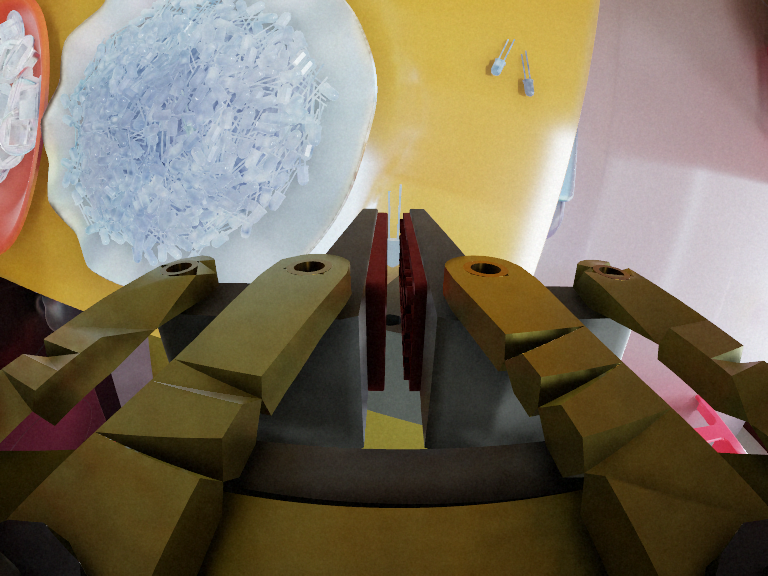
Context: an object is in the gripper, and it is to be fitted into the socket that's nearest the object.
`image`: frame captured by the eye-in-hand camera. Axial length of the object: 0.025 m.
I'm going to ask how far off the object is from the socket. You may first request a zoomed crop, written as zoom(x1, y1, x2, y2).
zoom(290, 150, 530, 390)
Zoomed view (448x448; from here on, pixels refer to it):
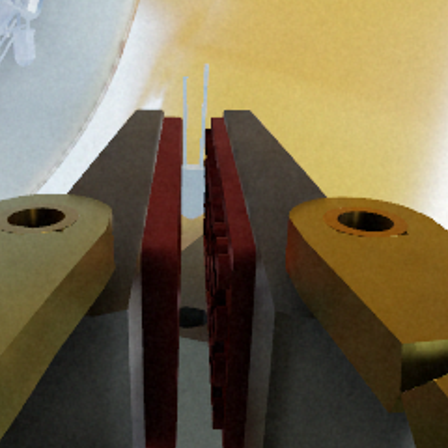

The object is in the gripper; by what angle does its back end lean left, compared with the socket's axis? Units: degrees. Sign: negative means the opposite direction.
-1
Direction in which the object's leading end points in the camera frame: [-0.04, 0.96, 0.28]
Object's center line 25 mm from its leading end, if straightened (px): [194, 65]
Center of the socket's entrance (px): [186, 317]

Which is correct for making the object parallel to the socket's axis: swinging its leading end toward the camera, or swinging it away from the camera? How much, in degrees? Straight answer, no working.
Away, 4°

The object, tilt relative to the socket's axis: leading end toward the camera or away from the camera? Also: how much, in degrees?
Toward, 4°

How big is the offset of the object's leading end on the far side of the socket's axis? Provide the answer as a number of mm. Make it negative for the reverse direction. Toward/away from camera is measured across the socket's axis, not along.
-6.4

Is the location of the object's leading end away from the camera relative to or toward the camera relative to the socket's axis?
Toward
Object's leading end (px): [191, 218]
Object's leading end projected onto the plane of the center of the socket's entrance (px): [187, 332]
